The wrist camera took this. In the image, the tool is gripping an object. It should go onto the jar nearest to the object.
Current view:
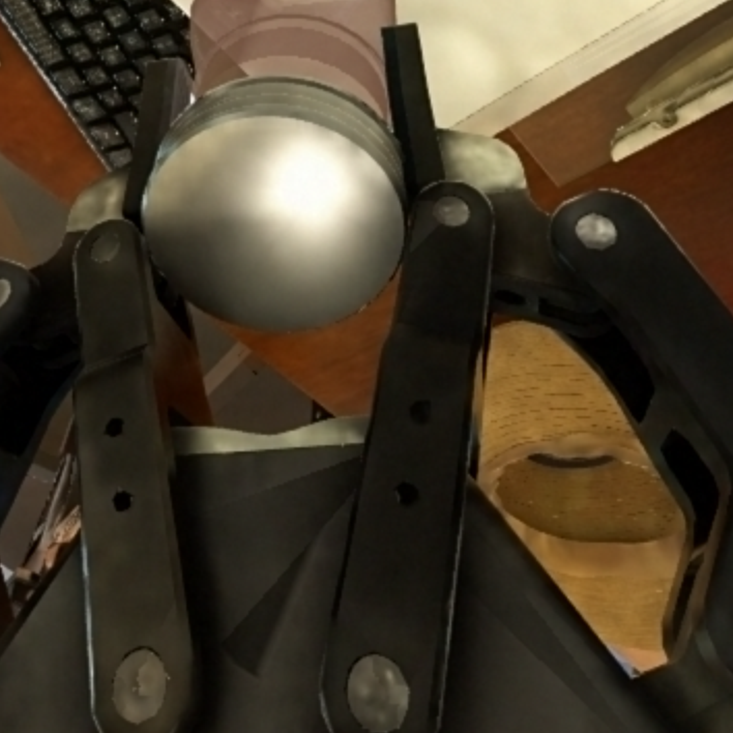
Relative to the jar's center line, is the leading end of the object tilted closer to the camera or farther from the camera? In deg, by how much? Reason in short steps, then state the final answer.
Leading end at (280, 190)
10 mm back along its center line: (276, 225)
If it were straight, that would be at (276, 231)
The difference has a component of 5.5 px closer to the camera
At about 4.65 px/mm, that's 5.5 / 4.65 = 1.2 mm
Its rear end leans asin(1.2 / 10) = 7° that way, so its leading end points farther from the camera
Answer: Farther, 7°

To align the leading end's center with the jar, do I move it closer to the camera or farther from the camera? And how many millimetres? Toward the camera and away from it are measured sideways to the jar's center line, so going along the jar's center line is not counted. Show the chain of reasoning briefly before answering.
Leading end at (280, 190), jar at (284, 145)
Gap along the axis ≈ 10.6 mm
Pushed straight on, it lands at (284, 152)
Its miss has a component of 7.5 px farther from the camera
Scale that way ≈ 4.37 px/mm
Offset = 7.5 / 4.37 = 1.7 mm
Answer: Closer, 1.7 mm

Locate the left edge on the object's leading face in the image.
(153, 176)

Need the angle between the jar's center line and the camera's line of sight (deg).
37°

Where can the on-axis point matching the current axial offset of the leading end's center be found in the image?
(280, 182)
